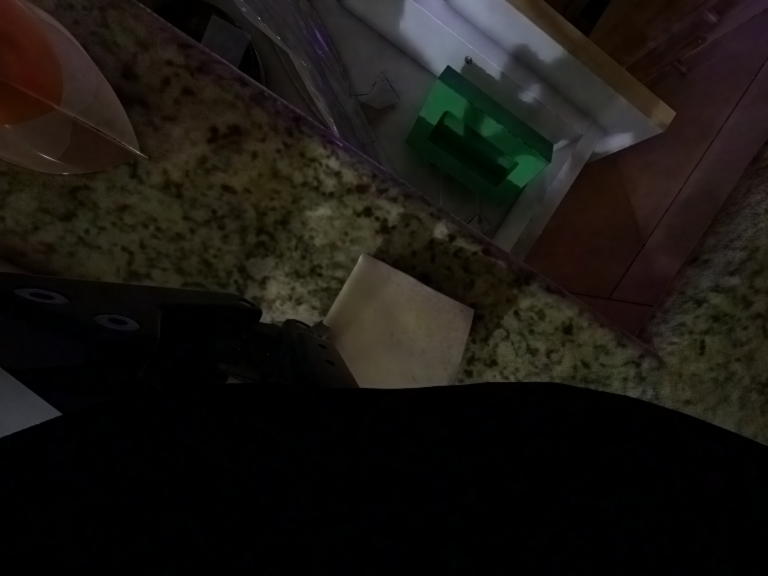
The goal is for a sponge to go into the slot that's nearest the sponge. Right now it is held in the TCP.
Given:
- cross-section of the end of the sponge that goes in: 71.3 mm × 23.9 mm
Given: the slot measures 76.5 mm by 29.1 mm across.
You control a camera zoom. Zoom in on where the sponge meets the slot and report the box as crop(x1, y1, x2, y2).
crop(250, 120, 690, 560)
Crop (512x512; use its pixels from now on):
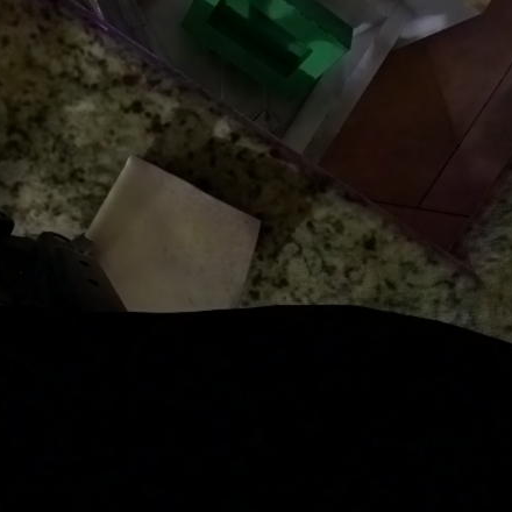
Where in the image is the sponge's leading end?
(189, 196)
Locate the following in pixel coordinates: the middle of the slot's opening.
(259, 35)
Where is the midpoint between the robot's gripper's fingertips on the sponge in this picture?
(148, 287)
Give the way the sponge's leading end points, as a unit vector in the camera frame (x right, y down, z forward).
[0.38, -0.76, 0.53]
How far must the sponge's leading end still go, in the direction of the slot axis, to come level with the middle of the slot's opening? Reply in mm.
150.1 mm
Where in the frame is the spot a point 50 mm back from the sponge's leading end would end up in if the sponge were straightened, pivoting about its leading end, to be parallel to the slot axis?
(150, 287)
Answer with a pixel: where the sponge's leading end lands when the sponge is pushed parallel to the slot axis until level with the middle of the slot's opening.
(257, 41)
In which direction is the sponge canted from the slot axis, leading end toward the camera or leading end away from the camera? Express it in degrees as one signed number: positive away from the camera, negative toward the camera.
1
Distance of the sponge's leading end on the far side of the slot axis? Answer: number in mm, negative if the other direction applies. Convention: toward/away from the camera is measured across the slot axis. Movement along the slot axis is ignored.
4.1
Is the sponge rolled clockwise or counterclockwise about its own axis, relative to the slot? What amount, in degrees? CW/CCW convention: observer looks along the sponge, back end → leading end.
counterclockwise, 8 degrees
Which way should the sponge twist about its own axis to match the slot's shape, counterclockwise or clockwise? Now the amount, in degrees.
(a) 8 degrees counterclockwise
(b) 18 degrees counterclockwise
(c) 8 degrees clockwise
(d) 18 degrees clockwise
c
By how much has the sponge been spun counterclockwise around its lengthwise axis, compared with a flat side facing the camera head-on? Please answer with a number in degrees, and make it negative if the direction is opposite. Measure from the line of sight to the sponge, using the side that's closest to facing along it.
-7
